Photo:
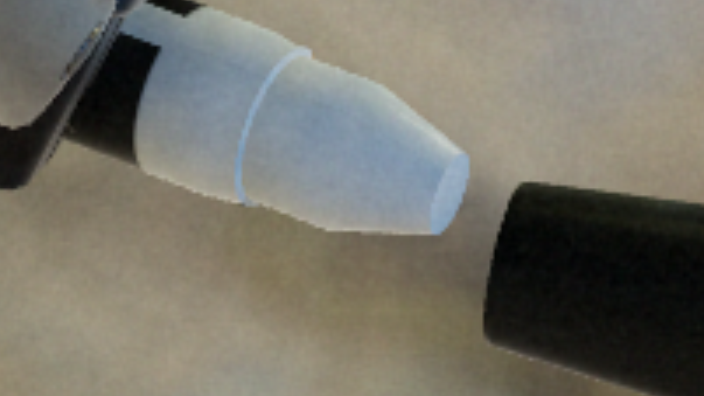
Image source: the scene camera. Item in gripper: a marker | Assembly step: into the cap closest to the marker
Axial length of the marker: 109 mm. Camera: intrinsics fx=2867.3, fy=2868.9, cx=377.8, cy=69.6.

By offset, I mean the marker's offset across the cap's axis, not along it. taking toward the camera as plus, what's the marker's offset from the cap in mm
+9 mm
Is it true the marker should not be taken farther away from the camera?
No
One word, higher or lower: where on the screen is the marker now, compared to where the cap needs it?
higher
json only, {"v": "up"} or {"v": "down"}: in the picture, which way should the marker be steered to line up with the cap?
{"v": "down"}
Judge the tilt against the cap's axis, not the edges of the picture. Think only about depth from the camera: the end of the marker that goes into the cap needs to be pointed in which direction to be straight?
Away from the camera
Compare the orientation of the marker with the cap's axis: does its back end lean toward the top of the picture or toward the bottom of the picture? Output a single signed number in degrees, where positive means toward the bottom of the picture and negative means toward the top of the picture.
-8
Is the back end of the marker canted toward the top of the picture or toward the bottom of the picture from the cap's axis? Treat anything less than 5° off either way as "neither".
Up
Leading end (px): (449, 193)
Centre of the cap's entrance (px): (506, 262)
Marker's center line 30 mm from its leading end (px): (168, 85)
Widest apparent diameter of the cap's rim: 155 px
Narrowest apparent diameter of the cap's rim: 27 px
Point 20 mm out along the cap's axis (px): (304, 218)
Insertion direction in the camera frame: [0.95, 0.20, -0.23]
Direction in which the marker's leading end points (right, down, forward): [0.88, 0.33, -0.34]
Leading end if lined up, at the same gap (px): (455, 251)
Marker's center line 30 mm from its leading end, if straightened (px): (143, 127)
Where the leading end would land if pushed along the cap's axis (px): (501, 205)
